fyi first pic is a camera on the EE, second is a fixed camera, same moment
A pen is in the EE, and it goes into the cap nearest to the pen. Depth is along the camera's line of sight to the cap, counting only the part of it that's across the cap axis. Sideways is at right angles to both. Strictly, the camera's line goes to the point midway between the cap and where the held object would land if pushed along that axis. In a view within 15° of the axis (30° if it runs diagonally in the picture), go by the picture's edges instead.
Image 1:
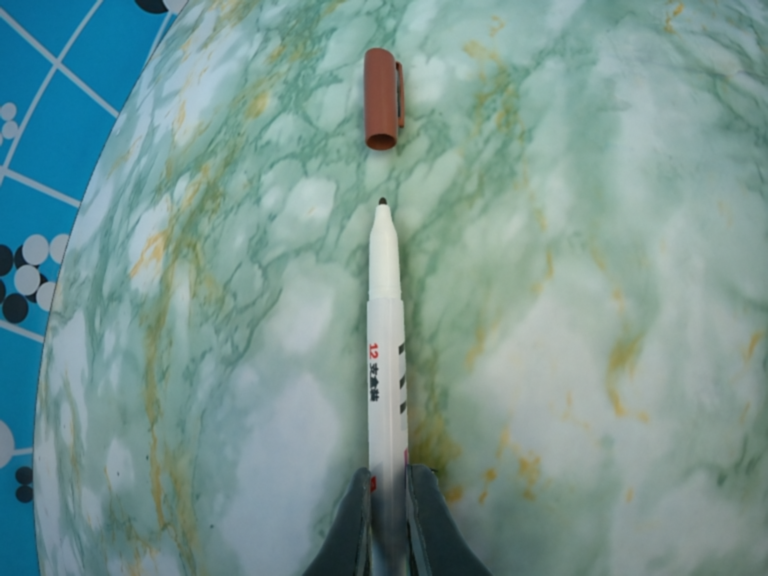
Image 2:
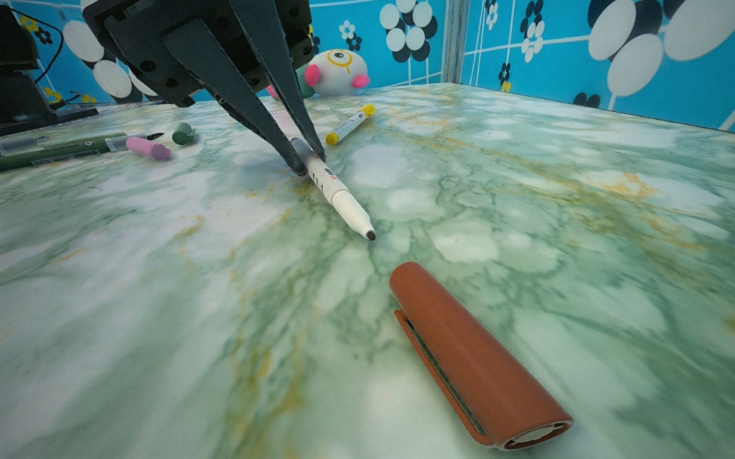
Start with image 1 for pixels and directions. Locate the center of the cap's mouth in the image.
(381, 142)
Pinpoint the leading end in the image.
(382, 197)
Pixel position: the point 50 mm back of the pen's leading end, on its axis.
(386, 364)
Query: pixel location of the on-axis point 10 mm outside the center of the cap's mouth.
(381, 167)
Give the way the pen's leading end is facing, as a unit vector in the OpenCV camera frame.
[-0.02, -0.96, 0.27]
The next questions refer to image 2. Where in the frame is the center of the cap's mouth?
(405, 277)
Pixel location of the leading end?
(374, 239)
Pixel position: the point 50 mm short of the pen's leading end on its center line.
(330, 185)
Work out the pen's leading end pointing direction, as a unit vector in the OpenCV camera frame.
[0.40, 0.48, -0.78]
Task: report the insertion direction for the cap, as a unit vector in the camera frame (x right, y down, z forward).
[0.38, 0.46, -0.81]
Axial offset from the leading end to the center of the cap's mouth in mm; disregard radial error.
20.8 mm
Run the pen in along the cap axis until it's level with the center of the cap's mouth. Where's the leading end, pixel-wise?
(404, 276)
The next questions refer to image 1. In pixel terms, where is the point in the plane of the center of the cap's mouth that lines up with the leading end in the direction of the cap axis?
(381, 141)
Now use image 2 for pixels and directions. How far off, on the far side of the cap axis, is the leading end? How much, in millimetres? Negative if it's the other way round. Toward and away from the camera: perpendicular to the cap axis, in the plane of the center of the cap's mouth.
-0.4
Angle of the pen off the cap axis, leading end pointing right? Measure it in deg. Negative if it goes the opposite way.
0
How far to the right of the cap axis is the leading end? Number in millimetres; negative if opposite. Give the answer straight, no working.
-0.1
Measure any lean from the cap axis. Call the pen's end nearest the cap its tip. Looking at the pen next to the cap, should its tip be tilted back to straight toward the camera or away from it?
Its tip should be tilted back toward the camera.
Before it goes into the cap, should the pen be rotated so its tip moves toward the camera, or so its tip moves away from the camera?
It should be rotated so its tip moves toward the camera.
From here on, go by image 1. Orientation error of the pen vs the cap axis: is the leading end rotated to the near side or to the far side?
Far side
